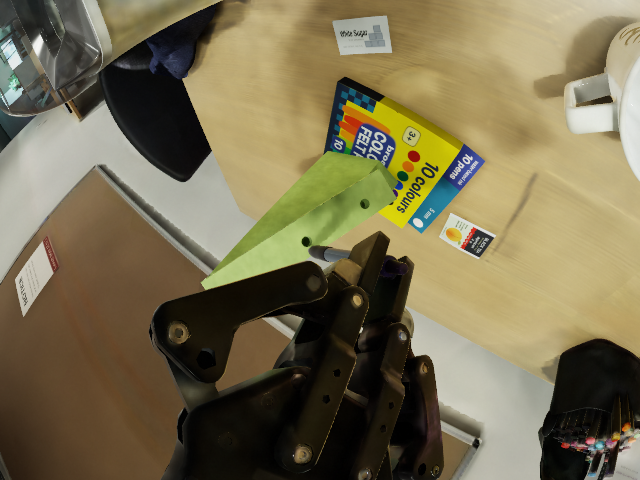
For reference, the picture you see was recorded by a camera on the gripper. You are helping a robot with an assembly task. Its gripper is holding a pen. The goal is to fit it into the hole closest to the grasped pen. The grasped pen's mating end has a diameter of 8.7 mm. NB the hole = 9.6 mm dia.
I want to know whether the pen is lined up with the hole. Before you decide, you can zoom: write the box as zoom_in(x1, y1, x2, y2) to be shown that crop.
zoom_in(250, 210, 350, 310)
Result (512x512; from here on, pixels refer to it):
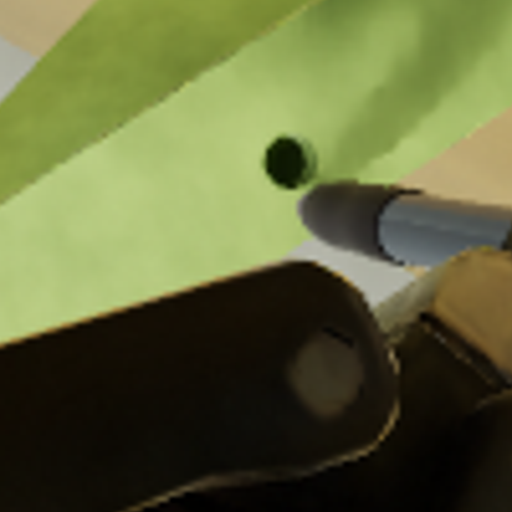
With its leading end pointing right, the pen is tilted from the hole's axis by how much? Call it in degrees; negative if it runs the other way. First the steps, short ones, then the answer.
Leading end at [306, 207]
50 mm back along its center line: [405, 228]
If it were straight, that would be at [368, 222]
The difference has a component of 38.0 px right
At about 7.03 px/mm, that's 38.0 / 7.03 = 5.4 mm
Its rear end leans asin(5.4 / 50) = 6° that way, so its leading end points left
Answer: -6
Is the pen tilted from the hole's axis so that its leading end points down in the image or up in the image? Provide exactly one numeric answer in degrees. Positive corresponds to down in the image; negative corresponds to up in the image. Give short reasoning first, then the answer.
Leading end at [306, 207]
50 mm back along its center line: [405, 228]
If it were straight, that would be at [368, 222]
The difference has a component of 6.2 px down in the image
At about 7.2 px/mm, that's 6.2 / 7.2 = 0.9 mm
Its rear end leans asin(0.9 / 50) = 1° that way, so its leading end points up in the image
Answer: -1
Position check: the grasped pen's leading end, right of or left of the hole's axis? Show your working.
Leading end at [306, 207], hole at [290, 161]
Gap along the axis ≈ 2.4 mm
Pushed straight in, it lands at [303, 206]
Its miss has a component of 12.8 px right
Scale that way ≈ 5.7 px/mm
Offset = 12.8 / 5.7 = 2.2 mm
Answer: right
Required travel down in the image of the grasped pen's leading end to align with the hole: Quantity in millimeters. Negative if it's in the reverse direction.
-7.8
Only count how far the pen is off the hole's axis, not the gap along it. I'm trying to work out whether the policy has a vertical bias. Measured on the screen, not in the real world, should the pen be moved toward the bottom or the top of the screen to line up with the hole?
Top
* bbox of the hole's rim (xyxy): [263, 134, 318, 189]
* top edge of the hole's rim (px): [290, 133]
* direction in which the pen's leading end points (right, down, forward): [-0.31, -0.02, 0.95]
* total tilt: 6 deg
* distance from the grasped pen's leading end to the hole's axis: 8.1 mm
